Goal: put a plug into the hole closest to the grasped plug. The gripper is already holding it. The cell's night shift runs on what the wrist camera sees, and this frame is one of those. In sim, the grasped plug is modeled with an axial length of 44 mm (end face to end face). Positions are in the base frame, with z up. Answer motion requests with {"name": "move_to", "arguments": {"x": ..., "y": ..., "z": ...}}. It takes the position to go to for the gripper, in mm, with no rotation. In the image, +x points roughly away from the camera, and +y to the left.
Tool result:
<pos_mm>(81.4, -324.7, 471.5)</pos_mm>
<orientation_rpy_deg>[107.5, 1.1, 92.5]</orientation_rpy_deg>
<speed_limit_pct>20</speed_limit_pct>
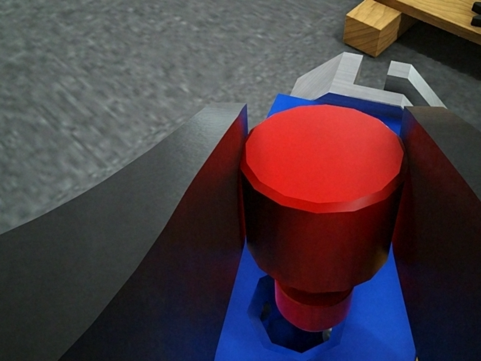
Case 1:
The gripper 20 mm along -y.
{"name": "move_to", "arguments": {"x": 81.4, "y": -344.7, "z": 471.5}}
